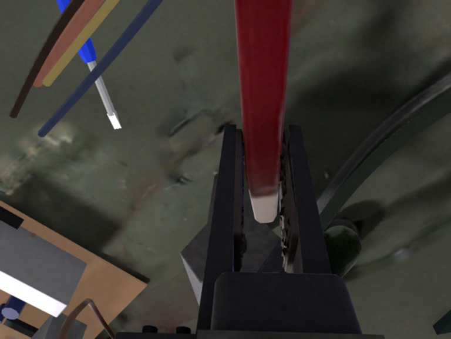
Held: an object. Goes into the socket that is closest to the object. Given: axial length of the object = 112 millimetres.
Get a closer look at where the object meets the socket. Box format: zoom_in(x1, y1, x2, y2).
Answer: zoom_in(150, 70, 400, 320)
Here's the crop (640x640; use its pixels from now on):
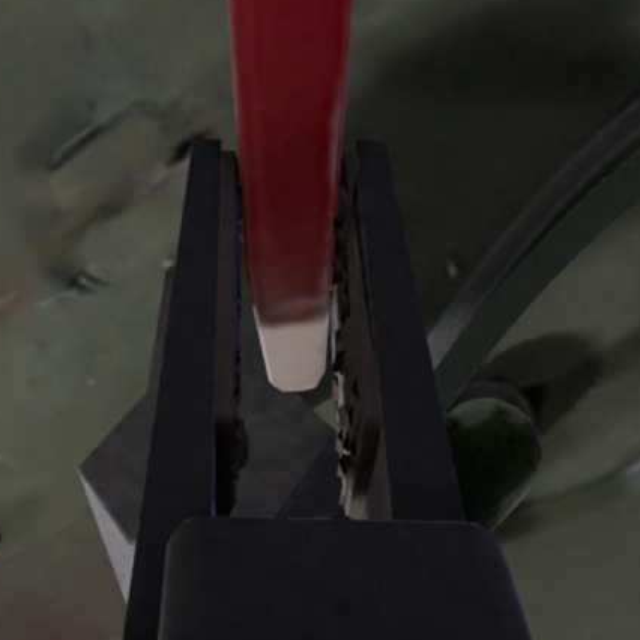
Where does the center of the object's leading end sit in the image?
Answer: (294, 372)
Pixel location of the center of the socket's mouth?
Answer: (204, 448)
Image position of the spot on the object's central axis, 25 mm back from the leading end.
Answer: (291, 241)
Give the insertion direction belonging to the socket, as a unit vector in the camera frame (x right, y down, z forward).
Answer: [0.22, 0.85, 0.49]
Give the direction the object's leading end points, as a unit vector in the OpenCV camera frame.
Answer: [0.07, 0.84, 0.53]
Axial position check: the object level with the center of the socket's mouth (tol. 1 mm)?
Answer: No
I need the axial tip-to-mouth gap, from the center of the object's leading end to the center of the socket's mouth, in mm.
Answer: 17.2
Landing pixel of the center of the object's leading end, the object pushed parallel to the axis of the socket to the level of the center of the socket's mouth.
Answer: (311, 452)
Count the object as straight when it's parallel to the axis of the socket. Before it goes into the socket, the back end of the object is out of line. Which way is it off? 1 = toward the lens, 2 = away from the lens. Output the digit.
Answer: 1
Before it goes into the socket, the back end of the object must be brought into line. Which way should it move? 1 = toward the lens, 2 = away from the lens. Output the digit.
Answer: 2
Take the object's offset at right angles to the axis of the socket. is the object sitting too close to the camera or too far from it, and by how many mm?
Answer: too close to the camera, 7.8 mm
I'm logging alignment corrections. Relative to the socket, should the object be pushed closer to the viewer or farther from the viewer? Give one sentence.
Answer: It should be pushed farther from the viewer.
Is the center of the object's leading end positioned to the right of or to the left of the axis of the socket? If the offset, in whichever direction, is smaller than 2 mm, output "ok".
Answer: Right
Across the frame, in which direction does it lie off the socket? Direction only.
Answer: right
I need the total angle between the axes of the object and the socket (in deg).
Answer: 9
